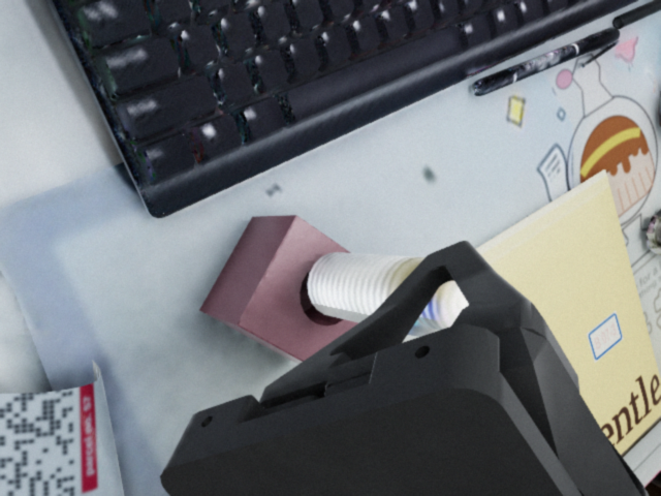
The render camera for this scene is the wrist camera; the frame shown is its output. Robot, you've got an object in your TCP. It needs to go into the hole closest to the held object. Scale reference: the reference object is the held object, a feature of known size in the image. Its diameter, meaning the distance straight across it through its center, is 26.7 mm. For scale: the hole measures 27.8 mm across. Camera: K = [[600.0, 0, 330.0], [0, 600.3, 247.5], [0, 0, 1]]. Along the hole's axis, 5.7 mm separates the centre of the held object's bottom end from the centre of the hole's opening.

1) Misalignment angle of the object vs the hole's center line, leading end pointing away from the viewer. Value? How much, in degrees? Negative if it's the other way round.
-1
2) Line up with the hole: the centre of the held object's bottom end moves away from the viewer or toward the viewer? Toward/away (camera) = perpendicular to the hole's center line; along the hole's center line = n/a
Away
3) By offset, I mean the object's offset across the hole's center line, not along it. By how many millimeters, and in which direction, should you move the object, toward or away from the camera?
2 mm away from the camera
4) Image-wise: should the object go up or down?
Down
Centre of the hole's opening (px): (328, 293)
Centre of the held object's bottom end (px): (332, 283)
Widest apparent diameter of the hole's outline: 65 px
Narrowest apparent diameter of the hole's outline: 55 px
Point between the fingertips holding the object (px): (470, 284)
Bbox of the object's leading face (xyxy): [306, 253, 358, 314]
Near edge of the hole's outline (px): (300, 288)
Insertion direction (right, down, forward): [-0.50, -0.03, 0.87]
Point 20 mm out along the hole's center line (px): (353, 298)
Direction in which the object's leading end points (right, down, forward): [-0.51, -0.02, 0.86]
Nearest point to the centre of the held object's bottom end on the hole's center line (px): (335, 294)
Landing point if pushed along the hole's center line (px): (326, 282)
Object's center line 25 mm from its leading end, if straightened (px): (365, 289)
